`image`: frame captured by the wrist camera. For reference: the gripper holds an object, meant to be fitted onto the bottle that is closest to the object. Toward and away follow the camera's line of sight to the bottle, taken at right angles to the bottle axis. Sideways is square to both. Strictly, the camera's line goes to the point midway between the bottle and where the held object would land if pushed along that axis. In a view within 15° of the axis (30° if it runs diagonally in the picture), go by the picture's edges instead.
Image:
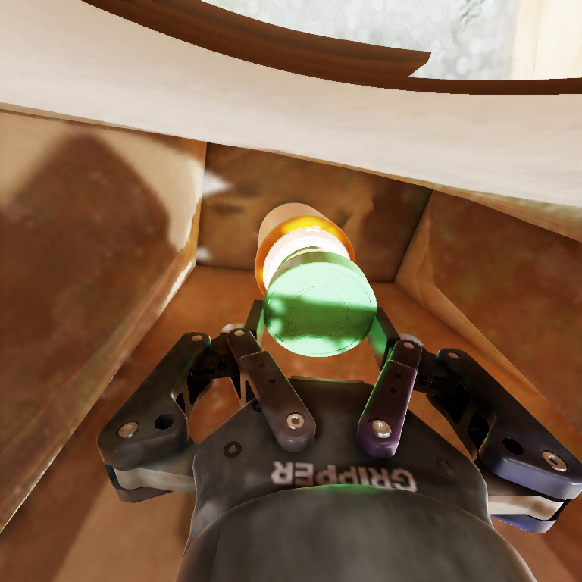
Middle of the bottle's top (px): (313, 286)
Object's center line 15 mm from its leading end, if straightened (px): (321, 309)
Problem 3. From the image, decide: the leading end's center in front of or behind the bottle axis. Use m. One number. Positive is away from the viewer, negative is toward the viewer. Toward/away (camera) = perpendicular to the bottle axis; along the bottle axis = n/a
0.0008
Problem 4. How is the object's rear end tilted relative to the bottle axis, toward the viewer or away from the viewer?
Away
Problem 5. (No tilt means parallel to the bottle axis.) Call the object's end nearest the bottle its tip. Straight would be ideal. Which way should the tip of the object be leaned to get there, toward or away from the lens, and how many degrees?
Away from the lens, 3°
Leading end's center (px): (317, 298)
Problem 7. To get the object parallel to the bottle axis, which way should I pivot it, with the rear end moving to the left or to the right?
Right
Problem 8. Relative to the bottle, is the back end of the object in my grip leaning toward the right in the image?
No
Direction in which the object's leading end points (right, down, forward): [0.05, -0.50, 0.87]
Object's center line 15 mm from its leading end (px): (318, 311)
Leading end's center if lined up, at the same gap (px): (317, 297)
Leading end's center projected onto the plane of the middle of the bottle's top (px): (313, 287)
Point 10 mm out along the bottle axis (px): (315, 292)
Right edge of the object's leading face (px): (368, 284)
